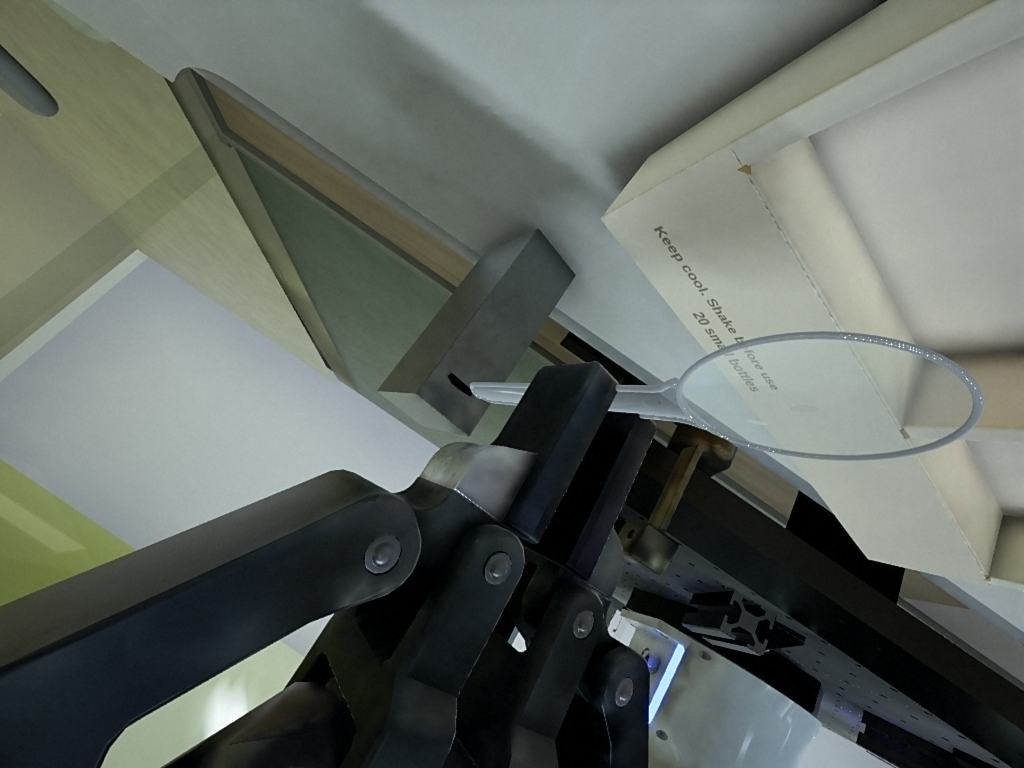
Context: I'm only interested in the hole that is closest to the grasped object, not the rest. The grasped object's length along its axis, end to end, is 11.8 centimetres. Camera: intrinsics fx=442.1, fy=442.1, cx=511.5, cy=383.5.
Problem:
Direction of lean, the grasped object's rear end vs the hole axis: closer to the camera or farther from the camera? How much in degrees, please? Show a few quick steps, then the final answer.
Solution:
If it were straight, the grasped object would be seen about 29° from end-on
It's seen about 29° from end-on
Its rear end leans 29 - 29 = 0°
Answer: 0°
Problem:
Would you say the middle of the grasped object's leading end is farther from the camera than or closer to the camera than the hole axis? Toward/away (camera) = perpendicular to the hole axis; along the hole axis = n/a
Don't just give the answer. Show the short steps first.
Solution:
Leading end at (475, 393), hole at (460, 385)
Gap along the axis ≈ 7.1 mm
Pushed straight in, it lands at (465, 392)
Its miss has a component of 5.8 px farther from the camera
Scale that way ≈ 2.57 px/mm
Offset = 5.8 / 2.57 = 2.3 mm
Answer: farther
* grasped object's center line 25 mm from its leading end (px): (518, 395)
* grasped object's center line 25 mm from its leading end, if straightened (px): (517, 395)
